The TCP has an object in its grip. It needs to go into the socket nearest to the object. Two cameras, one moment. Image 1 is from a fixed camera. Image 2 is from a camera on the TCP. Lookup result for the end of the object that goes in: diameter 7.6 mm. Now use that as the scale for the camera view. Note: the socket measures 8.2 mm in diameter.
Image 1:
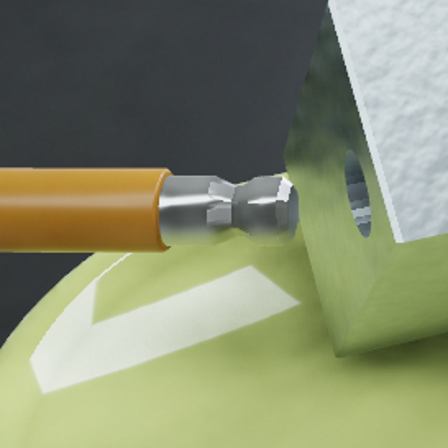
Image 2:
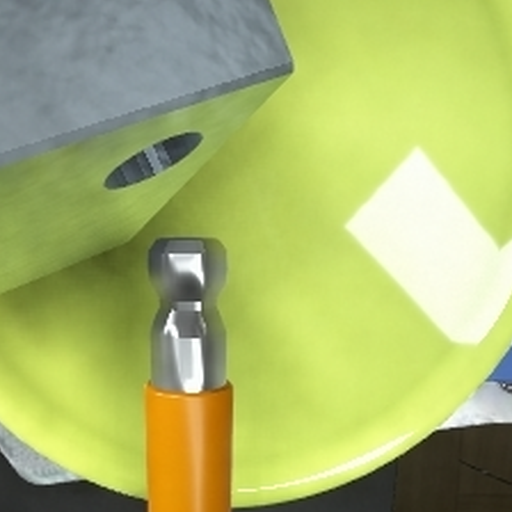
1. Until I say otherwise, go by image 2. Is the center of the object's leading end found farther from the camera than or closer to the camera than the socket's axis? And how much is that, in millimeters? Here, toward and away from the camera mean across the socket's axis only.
0.5 mm farther
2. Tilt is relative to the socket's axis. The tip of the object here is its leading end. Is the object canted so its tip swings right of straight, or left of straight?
Right
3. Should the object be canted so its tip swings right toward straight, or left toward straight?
Left
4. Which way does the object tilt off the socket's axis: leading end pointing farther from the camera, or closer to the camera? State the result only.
Closer
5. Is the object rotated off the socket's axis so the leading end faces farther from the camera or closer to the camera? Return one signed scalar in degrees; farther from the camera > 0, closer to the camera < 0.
-7
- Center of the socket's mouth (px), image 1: [357, 193]
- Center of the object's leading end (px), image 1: [294, 211]
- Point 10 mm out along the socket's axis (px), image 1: [250, 216]
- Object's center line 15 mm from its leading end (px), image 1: [132, 210]
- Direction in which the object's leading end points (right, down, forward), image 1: [1.00, 0.00, -0.09]
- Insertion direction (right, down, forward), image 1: [0.93, -0.17, 0.32]
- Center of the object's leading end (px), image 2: [187, 237]
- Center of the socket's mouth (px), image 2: [153, 162]
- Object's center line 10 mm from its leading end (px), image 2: [188, 363]
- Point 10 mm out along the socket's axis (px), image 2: [208, 286]
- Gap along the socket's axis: 5.9 mm
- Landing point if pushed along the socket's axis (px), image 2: [154, 163]
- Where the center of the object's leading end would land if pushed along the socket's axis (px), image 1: [357, 198]
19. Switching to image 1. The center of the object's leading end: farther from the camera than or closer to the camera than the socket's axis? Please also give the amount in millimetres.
0.3 mm farther
